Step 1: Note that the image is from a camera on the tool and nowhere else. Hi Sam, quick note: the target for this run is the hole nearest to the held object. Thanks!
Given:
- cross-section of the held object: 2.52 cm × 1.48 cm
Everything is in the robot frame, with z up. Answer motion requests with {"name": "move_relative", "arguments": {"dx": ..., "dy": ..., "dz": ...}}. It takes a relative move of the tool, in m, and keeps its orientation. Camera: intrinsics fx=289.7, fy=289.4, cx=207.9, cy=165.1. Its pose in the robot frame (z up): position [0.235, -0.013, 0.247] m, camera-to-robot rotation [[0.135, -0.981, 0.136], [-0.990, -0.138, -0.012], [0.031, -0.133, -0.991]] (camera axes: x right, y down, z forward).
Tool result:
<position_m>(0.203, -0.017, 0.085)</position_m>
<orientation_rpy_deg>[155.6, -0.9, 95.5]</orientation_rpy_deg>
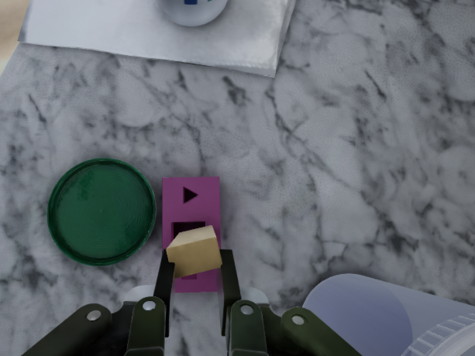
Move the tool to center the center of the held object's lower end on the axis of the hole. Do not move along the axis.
{"name": "move_relative", "arguments": {"dx": 0.003, "dy": 0.007, "dz": 0.000}}
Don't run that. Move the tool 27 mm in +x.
{"name": "move_relative", "arguments": {"dx": 0.027, "dy": 0.000, "dz": 0.000}}
